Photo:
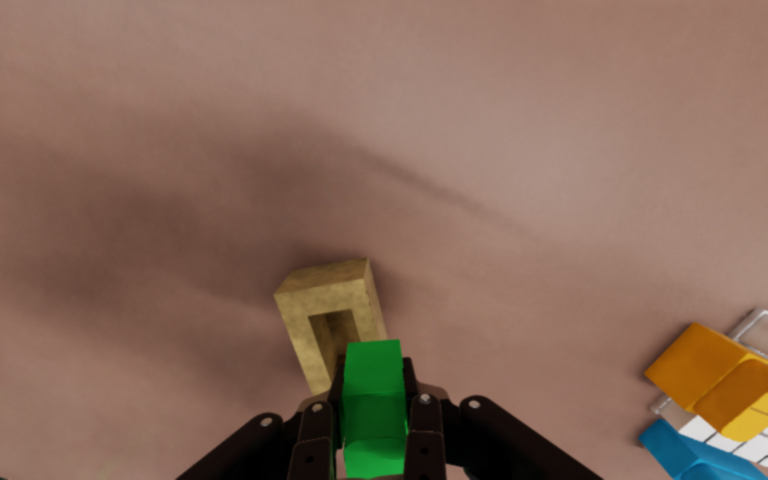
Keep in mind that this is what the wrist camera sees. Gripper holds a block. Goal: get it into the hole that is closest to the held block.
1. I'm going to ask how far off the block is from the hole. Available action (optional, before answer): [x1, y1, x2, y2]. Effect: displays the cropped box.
[180, 170, 490, 480]
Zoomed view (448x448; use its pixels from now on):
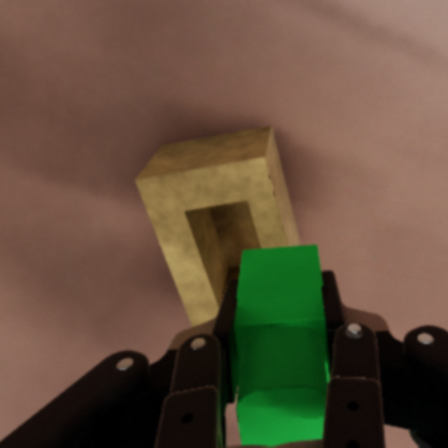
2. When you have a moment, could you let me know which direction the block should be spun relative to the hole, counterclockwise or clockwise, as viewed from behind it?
Counterclockwise
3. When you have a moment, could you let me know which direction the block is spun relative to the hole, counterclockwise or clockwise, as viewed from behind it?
Clockwise
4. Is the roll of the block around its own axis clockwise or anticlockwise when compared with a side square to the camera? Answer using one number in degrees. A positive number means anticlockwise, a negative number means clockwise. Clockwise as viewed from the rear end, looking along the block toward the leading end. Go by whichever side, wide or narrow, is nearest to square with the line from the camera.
+3
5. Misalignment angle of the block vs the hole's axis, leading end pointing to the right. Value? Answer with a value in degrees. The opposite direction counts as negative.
-3
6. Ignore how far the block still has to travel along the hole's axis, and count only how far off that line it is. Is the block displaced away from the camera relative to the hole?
No
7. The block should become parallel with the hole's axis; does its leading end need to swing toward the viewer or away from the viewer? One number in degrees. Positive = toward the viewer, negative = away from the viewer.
+1
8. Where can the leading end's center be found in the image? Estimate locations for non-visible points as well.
(285, 305)
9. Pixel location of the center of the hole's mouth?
(232, 257)
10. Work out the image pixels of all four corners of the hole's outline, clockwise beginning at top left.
(184, 211), (247, 200), (276, 299), (218, 308)
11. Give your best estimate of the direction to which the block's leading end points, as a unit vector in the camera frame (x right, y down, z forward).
[-0.04, -0.31, 0.95]
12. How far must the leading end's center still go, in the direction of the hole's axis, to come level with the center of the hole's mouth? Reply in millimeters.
29.5 mm
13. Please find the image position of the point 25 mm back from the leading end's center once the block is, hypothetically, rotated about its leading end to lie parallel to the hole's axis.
(282, 359)
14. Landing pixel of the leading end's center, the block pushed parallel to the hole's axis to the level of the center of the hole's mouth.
(287, 257)
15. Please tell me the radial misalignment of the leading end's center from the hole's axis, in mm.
28.7 mm
